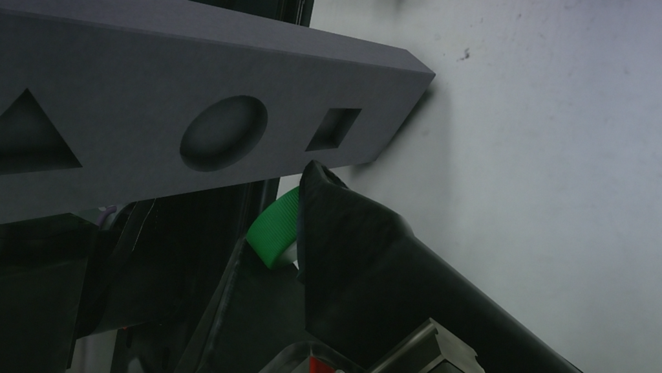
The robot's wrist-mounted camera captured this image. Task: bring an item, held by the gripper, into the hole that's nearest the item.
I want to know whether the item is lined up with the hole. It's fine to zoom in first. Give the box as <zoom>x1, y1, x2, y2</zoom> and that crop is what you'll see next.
<zoom>70, 10, 350, 290</zoom>
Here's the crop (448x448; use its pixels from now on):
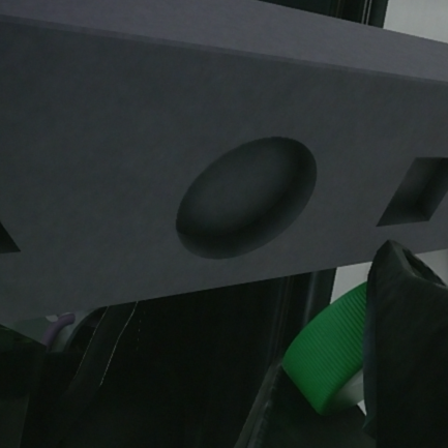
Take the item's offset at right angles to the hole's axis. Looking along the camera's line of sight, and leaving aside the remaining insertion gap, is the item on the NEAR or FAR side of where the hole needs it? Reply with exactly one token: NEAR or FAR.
FAR
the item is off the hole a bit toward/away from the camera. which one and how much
away, 4.5 mm
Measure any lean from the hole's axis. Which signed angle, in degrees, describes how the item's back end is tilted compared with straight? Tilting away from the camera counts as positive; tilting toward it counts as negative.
+7°
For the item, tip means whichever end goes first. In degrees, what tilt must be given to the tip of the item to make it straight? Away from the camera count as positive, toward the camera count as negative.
+7°
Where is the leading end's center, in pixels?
(343, 323)
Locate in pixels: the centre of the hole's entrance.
(250, 201)
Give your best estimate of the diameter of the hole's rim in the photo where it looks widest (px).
158 px
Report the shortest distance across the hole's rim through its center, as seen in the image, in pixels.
98 px
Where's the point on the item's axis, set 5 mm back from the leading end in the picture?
(358, 341)
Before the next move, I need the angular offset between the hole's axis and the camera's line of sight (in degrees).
53°
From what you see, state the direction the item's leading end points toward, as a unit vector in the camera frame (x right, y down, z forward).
[-0.63, -0.73, 0.27]
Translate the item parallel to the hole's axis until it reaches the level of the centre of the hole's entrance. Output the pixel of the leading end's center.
(255, 213)
